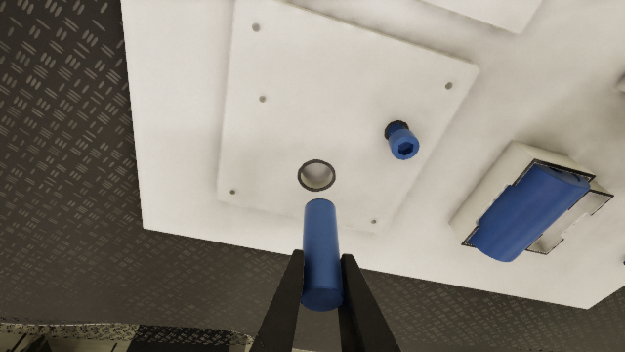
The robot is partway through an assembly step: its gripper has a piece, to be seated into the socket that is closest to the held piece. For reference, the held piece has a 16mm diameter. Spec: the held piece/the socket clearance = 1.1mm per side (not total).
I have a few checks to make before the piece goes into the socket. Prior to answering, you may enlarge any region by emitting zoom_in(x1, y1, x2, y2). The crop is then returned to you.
zoom_in(190, 70, 430, 310)
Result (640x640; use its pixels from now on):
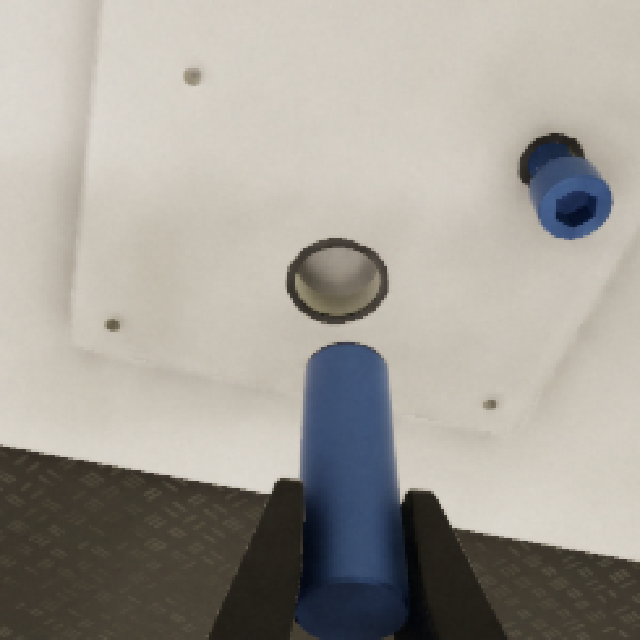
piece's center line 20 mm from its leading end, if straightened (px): (348, 453)
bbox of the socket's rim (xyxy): [294, 247, 380, 317]
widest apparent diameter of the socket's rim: 86 px
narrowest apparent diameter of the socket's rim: 70 px
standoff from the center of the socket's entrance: 24 mm
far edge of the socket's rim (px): (338, 317)
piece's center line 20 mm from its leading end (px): (348, 453)
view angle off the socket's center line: 35°
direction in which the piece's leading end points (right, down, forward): [0.01, -0.57, 0.82]
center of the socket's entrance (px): (337, 283)
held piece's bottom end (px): (346, 372)
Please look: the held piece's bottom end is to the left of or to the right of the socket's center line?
right
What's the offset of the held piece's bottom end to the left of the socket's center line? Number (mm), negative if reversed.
-1
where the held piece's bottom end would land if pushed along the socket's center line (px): (344, 297)
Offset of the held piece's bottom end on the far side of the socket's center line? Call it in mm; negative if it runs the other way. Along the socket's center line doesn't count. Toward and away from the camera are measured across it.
+4
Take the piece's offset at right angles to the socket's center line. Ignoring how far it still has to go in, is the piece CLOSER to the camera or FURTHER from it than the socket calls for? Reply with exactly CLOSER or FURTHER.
FURTHER
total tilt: 0°
